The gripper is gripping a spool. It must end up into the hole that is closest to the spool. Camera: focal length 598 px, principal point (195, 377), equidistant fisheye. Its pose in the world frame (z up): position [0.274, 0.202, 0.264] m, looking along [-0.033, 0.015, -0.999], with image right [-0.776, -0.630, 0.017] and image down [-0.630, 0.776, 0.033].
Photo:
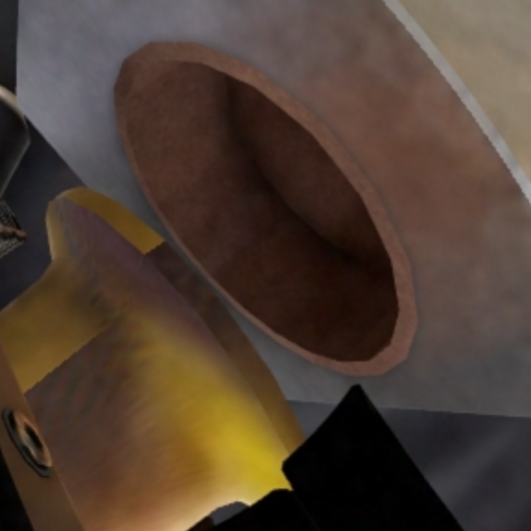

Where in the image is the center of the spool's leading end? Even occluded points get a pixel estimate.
(176, 357)

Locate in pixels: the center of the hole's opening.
(246, 223)

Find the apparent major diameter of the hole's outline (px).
369

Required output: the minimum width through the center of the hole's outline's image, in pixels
169

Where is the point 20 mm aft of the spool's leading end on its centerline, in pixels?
(102, 414)

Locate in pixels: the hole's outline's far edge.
(203, 268)

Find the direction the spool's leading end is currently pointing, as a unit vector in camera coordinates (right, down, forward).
[0.76, -0.60, 0.24]

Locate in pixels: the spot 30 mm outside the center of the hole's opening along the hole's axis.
(150, 306)

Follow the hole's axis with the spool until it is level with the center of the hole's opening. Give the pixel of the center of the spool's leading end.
(281, 262)

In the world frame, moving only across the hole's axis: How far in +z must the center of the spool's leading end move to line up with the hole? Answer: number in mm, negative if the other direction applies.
0.3

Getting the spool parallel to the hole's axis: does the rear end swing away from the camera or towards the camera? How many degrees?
1.6° away

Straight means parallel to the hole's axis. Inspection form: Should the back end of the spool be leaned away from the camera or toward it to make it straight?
The back end should be leaned 1.6° away from the camera.

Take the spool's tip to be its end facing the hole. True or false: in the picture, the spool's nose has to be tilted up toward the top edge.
True

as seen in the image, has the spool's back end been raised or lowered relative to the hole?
it's been raised.

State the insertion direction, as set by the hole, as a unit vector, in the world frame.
[-0.15, -0.96, -0.22]

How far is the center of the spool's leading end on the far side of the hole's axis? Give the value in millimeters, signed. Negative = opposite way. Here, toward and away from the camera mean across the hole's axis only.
-0.4

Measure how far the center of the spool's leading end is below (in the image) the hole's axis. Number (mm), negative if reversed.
11.9

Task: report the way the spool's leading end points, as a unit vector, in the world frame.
[-0.22, -0.94, -0.25]

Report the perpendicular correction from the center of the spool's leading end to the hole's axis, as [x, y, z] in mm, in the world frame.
[11.8, -1.8, 0.3]

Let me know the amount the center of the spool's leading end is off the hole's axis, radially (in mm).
11.9
